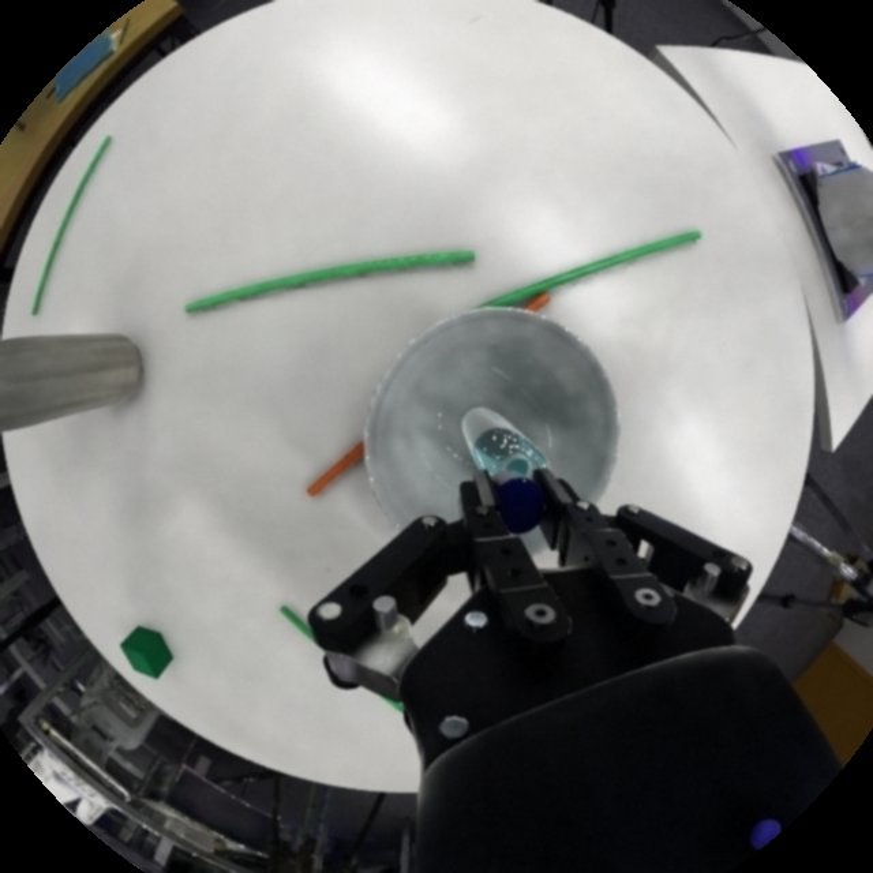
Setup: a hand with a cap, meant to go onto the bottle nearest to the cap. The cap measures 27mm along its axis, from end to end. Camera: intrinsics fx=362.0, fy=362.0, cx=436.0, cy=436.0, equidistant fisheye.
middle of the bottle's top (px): [515, 467]
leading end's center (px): [506, 494]
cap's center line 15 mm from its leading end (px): [513, 501]
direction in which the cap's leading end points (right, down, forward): [-0.01, -0.05, 1.00]
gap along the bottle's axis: 19.4 mm
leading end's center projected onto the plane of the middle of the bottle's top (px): [499, 481]
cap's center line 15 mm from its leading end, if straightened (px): [513, 506]

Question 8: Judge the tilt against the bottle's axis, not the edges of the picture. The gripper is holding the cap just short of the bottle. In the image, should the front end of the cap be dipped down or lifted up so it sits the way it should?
up

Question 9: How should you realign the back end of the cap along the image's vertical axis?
Tilt it down

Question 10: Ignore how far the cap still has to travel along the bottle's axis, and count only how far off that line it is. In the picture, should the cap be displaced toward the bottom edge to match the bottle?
No

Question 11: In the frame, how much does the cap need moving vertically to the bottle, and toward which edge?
7.6 mm, toward the top edge
